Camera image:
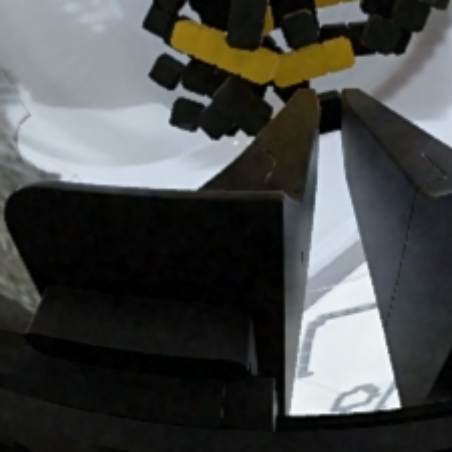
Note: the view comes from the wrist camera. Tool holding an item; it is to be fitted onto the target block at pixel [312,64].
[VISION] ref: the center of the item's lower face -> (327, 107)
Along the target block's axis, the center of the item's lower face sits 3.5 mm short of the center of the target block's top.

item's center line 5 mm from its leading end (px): (328, 114)
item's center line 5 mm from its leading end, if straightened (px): (327, 114)
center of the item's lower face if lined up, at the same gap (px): (313, 68)
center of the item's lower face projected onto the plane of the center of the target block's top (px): (326, 103)
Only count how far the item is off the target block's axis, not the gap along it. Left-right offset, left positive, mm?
-2.4 mm
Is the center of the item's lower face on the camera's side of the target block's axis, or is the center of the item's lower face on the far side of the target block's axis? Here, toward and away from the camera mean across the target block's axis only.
far side
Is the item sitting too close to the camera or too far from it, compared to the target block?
Too far
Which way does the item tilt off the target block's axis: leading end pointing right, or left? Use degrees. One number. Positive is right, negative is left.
-3
